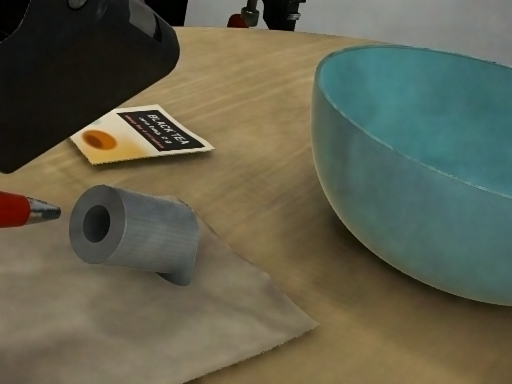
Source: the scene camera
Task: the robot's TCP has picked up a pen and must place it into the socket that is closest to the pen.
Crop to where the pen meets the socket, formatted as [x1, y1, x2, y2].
[0, 130, 170, 300]
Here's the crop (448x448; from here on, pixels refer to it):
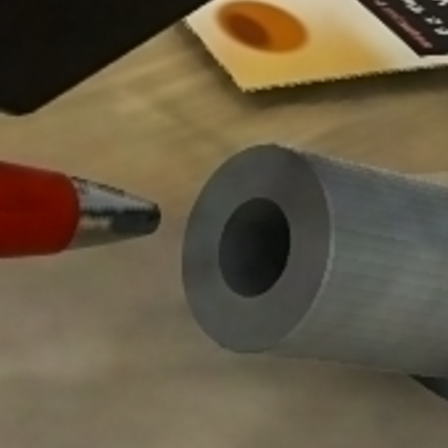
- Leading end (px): (152, 217)
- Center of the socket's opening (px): (254, 247)
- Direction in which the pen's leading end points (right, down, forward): [0.60, 0.06, 0.80]
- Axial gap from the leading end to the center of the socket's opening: 12.5 mm
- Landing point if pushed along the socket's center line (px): (224, 231)
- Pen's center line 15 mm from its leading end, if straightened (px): (58, 199)
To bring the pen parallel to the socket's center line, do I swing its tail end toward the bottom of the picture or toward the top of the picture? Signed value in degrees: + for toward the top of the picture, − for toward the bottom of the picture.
6
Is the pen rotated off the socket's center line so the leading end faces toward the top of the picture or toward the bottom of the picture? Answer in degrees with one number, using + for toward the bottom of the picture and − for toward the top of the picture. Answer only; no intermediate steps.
-6
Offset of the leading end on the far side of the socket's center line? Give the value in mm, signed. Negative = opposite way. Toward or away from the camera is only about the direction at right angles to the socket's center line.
6.1
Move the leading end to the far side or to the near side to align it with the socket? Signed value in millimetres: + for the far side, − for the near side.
-6.1
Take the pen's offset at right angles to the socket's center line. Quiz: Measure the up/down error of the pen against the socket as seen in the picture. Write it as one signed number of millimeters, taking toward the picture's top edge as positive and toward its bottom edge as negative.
+1.4 mm
